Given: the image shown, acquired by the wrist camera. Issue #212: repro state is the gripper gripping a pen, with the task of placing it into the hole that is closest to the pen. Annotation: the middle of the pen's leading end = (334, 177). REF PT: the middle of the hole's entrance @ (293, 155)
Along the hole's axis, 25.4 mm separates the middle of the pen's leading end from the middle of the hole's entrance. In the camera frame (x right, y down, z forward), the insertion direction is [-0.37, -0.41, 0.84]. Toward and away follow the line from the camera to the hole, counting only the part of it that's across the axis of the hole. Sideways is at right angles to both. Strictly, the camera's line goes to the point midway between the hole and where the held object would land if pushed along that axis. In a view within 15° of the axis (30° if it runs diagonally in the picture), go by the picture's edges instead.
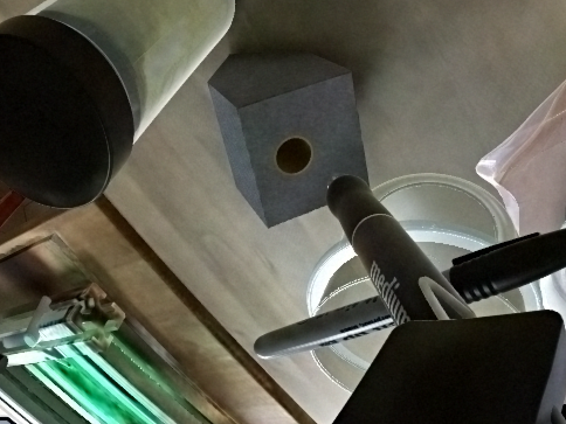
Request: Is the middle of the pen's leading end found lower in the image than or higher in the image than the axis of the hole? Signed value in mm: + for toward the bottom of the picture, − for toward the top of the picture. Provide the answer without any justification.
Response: -3.2
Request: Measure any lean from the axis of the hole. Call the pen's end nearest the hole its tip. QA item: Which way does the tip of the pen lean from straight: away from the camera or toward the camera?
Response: The tip leans 18° away from the camera.
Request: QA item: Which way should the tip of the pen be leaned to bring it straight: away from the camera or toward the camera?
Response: The tip should be leaned 18° toward the camera.
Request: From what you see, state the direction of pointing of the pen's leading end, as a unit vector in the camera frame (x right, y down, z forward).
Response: [-0.10, -0.29, 0.95]
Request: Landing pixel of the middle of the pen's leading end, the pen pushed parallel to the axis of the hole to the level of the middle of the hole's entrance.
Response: (301, 149)
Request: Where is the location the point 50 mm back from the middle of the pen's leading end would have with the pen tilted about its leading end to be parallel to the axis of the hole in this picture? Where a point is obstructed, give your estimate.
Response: (430, 259)
